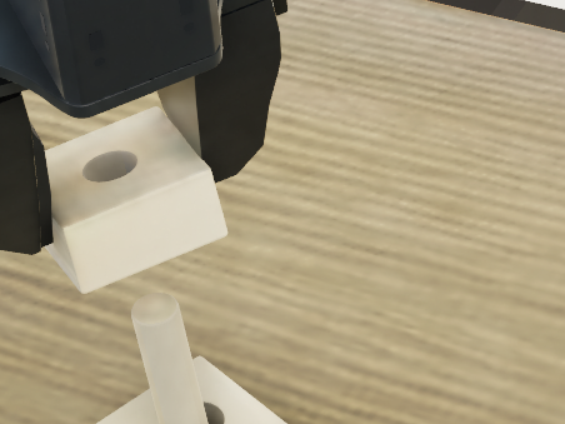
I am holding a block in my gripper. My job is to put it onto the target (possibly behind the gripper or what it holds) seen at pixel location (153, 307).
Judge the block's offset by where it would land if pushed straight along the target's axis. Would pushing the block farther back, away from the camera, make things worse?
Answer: Yes
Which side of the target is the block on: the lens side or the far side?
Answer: the far side
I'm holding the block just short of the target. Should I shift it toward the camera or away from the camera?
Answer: I should shift it toward the camera.
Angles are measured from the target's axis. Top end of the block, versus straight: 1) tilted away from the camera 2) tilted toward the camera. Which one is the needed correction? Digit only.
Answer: 2
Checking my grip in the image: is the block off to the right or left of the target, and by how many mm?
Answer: Left, 1 mm
